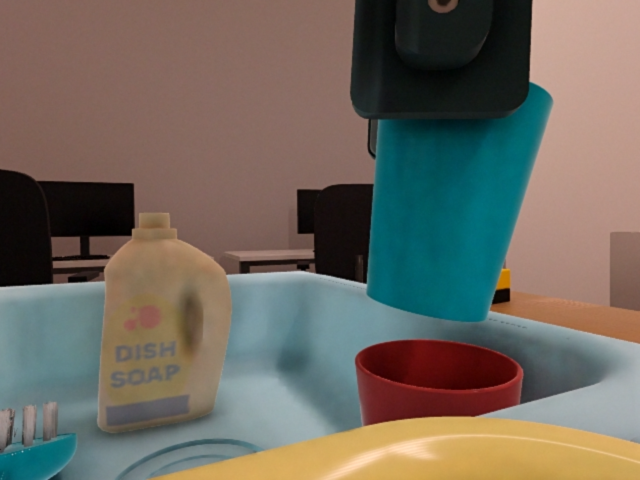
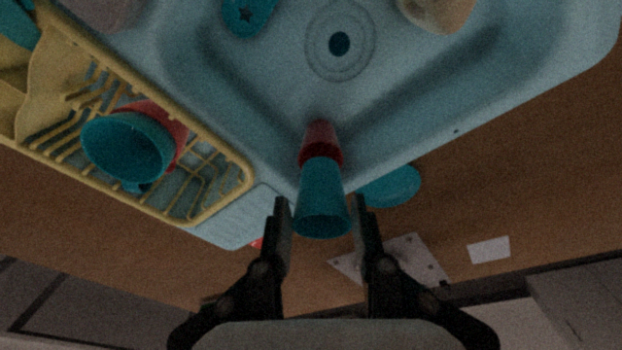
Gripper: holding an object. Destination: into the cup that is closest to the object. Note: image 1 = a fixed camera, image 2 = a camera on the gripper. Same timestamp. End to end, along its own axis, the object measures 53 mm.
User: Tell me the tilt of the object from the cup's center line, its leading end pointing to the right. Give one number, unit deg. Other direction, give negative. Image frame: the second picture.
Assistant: 0
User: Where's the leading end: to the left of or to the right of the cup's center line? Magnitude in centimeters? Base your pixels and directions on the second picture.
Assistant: 0.0 cm
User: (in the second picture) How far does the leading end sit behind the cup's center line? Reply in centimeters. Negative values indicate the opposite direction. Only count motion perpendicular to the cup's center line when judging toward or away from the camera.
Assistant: -0.2
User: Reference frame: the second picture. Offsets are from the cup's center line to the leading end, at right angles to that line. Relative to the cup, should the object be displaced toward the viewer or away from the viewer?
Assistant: Away from the viewer
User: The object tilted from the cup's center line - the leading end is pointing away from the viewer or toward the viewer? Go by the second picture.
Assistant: Toward
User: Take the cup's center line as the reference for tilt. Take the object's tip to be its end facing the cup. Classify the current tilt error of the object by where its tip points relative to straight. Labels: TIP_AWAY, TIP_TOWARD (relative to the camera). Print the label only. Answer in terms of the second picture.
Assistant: TIP_TOWARD
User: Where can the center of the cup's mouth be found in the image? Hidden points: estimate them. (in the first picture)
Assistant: (434, 360)
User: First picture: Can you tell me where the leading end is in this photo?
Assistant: (424, 304)
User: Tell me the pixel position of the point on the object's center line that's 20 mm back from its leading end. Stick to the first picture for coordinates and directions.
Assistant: (437, 229)
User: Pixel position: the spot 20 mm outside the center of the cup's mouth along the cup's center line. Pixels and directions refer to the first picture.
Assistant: (433, 284)
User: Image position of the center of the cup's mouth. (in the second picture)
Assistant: (320, 160)
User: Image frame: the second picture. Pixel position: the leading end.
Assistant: (320, 168)
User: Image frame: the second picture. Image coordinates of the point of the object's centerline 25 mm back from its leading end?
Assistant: (320, 193)
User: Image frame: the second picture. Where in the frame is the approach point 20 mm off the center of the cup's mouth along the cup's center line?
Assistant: (320, 175)
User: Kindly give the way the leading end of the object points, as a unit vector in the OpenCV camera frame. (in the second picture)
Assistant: [0.01, -0.78, 0.62]
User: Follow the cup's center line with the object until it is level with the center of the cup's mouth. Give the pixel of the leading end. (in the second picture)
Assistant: (320, 158)
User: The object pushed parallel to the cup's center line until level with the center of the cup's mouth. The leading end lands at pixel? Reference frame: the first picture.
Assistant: (424, 359)
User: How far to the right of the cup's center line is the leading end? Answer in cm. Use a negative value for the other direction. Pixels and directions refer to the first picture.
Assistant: -0.2
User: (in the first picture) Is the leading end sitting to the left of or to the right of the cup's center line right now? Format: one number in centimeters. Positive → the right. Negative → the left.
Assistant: -0.2
